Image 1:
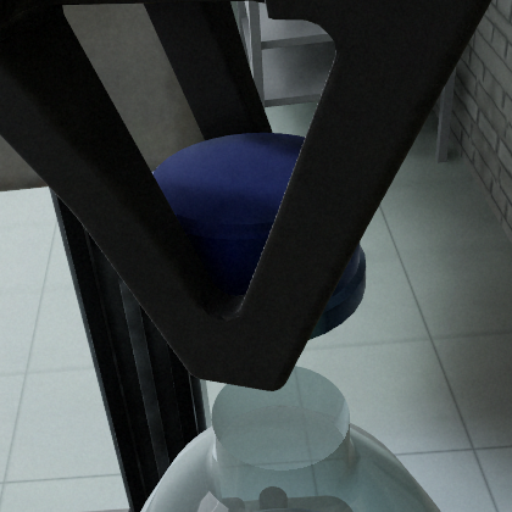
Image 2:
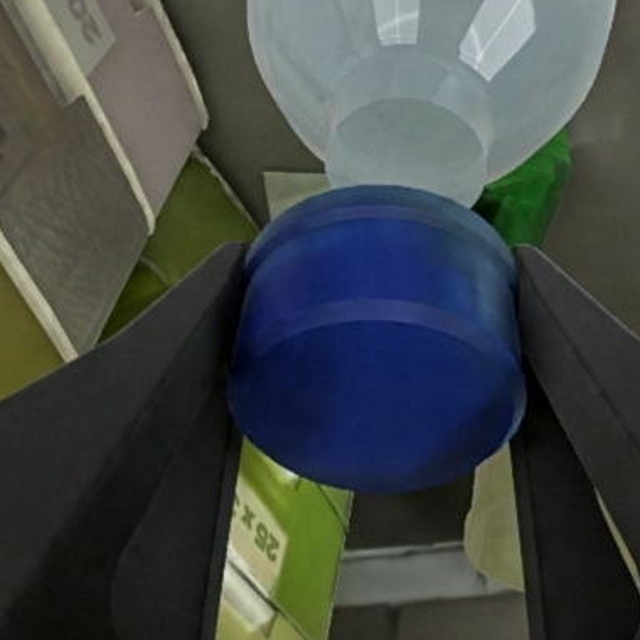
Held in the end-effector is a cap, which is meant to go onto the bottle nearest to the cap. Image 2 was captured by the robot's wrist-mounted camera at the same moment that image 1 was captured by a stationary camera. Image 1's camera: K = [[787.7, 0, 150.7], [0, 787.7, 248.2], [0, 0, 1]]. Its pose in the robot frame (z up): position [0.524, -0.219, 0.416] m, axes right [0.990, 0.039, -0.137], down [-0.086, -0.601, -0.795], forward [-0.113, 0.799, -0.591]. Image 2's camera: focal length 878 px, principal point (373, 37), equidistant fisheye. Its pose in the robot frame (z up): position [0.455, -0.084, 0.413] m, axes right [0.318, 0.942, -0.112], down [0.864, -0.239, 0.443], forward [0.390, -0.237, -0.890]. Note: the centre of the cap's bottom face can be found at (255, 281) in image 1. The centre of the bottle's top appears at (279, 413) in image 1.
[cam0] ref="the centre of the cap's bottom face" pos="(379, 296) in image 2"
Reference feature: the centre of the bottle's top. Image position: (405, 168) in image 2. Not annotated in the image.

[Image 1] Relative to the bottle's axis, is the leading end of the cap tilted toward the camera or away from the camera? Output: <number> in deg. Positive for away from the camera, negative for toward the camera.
-4.9
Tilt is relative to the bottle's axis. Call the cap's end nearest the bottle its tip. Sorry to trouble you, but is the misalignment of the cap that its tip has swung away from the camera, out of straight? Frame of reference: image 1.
No
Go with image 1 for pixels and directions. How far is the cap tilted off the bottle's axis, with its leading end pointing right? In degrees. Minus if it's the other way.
-0.6
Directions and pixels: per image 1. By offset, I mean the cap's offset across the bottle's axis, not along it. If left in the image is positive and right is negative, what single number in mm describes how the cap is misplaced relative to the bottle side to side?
+3 mm
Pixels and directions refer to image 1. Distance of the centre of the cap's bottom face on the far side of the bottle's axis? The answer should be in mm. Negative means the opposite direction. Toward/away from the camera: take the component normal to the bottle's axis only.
0
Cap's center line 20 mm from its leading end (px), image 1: (248, 173)
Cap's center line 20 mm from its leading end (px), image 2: (375, 416)
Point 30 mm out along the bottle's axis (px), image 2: (386, 297)
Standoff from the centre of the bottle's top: 33 mm
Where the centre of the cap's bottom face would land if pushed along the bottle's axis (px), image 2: (401, 154)
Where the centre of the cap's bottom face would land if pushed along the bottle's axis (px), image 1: (265, 413)
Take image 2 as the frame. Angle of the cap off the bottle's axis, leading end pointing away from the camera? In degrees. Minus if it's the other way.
+1.4
